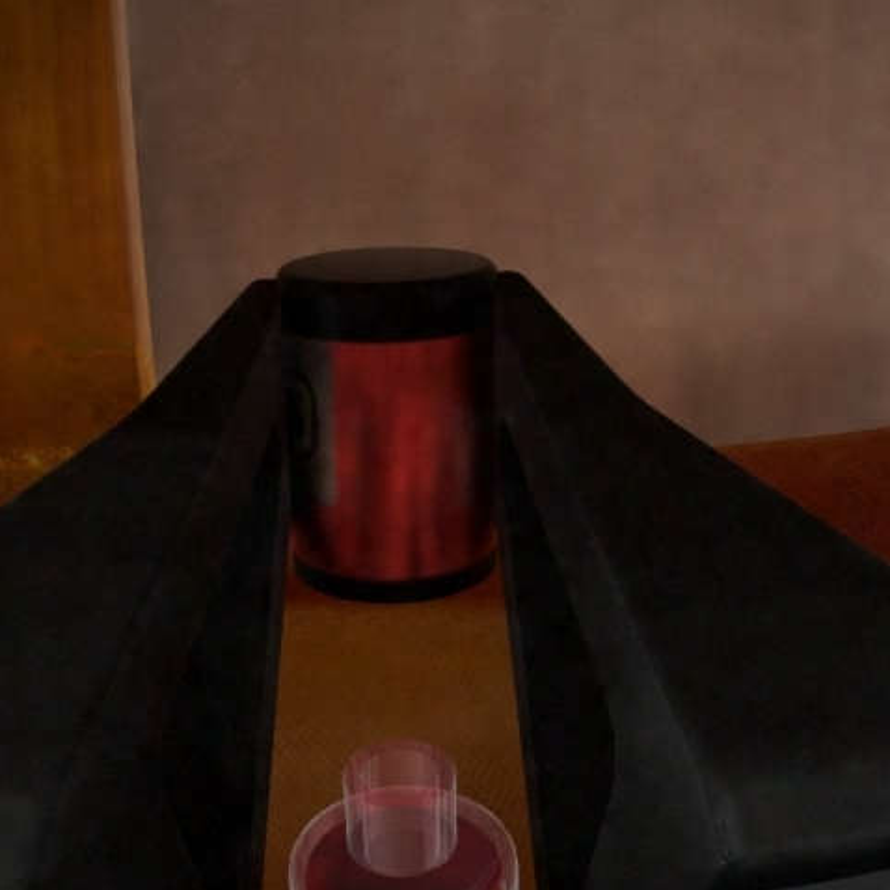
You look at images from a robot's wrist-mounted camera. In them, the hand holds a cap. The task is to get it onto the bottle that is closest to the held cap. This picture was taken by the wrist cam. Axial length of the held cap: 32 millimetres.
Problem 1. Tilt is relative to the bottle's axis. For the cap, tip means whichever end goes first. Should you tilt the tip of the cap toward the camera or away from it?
away
